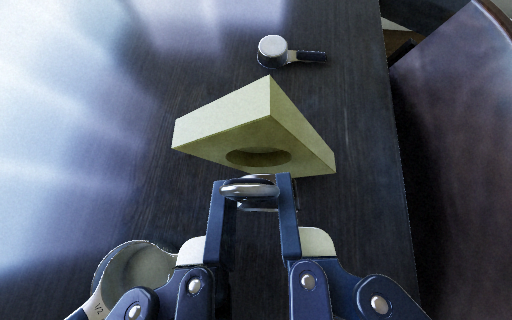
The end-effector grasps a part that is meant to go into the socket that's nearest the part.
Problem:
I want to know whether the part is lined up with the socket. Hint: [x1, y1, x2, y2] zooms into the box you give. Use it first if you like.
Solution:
[180, 90, 330, 240]
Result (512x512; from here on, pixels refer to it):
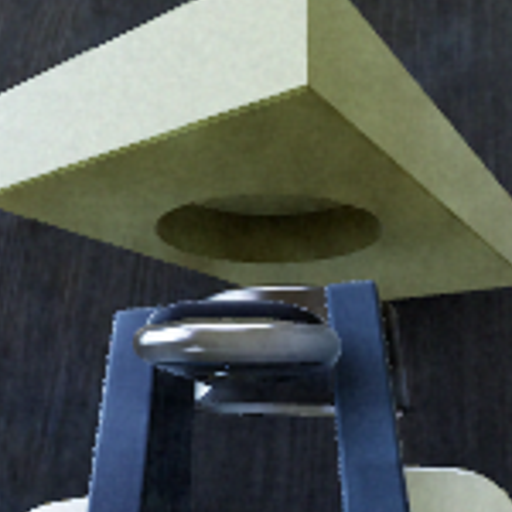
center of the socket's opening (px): [268, 234]
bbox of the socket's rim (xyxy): [154, 194, 383, 263]
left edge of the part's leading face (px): [186, 306]
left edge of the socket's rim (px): [156, 234]
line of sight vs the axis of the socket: 72.6°
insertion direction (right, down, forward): [0.01, -0.96, 0.29]
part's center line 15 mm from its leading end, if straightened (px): [289, 362]
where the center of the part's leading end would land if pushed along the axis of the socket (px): [288, 238]
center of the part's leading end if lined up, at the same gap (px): [268, 305]

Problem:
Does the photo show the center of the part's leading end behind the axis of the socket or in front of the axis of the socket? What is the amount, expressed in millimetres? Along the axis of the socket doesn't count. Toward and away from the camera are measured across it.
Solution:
Unclear from this view: somewhere between 7.0 mm in front and 7.0 mm behind. A closer look or another angle would help.

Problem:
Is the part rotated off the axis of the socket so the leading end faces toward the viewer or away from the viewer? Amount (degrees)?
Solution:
1.2° away

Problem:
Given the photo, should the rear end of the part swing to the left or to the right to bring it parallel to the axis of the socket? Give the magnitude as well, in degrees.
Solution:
0.4° right
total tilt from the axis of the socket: 1.3°
